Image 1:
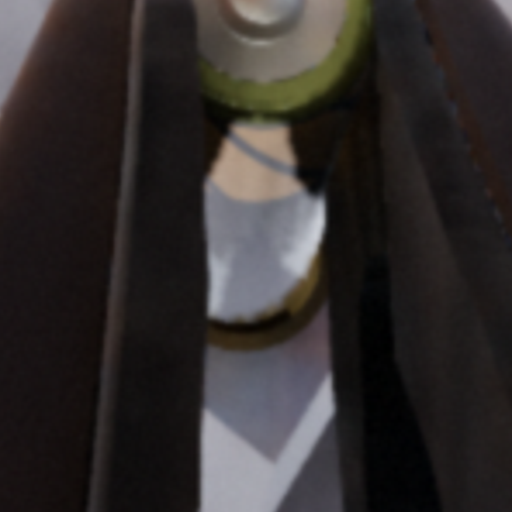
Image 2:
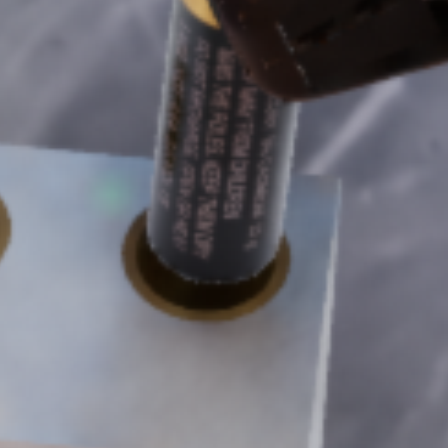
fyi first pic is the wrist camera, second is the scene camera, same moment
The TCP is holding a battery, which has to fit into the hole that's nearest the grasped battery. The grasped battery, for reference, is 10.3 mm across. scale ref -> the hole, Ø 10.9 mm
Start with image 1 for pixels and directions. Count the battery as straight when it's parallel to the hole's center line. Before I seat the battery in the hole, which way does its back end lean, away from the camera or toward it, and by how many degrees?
Toward the camera, by 3 degrees.
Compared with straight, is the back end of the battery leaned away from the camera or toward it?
Toward the camera
